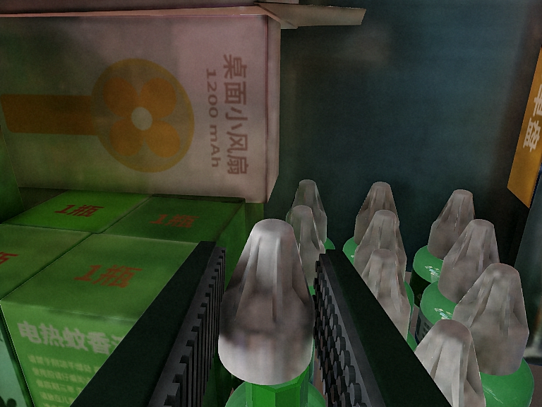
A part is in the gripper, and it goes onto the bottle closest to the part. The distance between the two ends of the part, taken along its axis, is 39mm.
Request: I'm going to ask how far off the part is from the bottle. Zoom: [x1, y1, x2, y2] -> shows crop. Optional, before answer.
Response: [80, 87, 400, 407]
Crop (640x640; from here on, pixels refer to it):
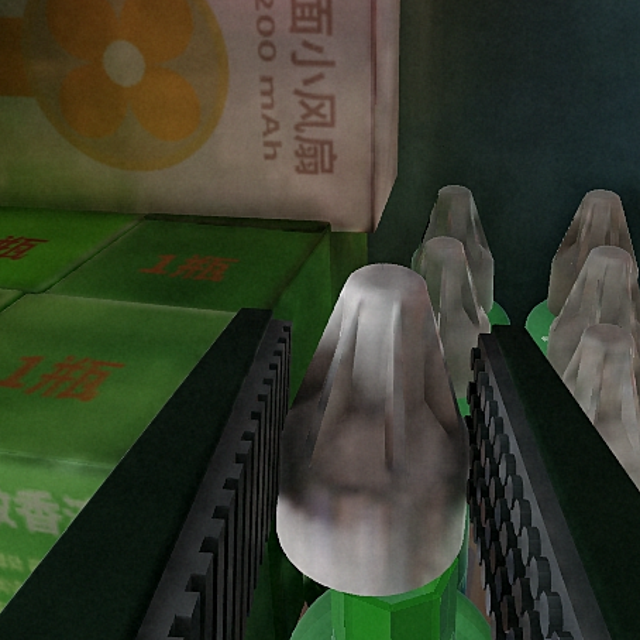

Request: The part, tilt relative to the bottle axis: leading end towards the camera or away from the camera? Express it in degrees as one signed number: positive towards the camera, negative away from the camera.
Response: 0.8

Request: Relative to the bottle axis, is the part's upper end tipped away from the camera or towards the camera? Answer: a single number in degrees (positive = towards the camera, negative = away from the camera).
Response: -0.8

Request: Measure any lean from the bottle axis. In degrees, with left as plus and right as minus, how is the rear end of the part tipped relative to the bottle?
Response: -3.8°

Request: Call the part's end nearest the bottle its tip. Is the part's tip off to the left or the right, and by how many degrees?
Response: The left, 3.8°

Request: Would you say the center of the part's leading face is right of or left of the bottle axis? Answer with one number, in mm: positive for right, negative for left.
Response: -4

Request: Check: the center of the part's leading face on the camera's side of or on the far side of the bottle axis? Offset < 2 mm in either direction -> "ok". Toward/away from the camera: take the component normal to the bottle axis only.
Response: Camera's side

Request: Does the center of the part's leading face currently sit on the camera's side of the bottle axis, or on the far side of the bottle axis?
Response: Camera's side
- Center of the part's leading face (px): [370, 521]
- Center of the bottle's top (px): [393, 557]
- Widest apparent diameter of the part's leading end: 187 px
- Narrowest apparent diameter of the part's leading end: 136 px
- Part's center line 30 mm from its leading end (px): [383, 340]
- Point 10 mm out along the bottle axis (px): [393, 510]
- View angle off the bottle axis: 44.1°
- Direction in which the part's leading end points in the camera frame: [-0.06, 0.93, 0.37]
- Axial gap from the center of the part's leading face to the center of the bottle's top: 18 mm
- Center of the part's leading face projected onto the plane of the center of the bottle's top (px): [371, 612]
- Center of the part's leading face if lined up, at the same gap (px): [394, 470]
